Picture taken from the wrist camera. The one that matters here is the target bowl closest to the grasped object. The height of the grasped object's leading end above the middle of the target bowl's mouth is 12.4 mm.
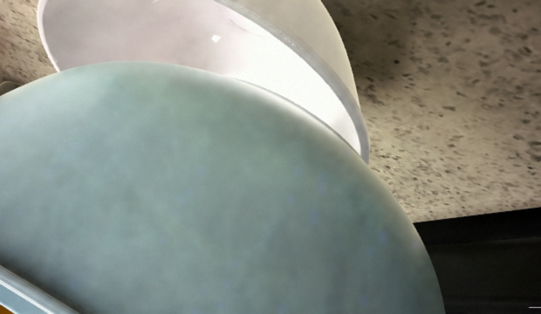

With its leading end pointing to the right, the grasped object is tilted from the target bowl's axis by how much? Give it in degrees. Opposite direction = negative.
6

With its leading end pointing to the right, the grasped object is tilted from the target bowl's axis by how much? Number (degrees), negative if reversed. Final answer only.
6

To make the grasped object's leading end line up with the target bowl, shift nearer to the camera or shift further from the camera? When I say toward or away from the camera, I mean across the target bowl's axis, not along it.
further

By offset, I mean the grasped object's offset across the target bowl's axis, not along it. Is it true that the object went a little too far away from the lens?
No
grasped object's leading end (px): [270, 158]
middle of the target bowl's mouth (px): [198, 106]
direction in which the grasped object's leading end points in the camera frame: [0.48, -0.77, 0.42]
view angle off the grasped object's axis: 65°
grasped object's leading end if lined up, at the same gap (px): [183, 133]
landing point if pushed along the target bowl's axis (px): [283, 129]
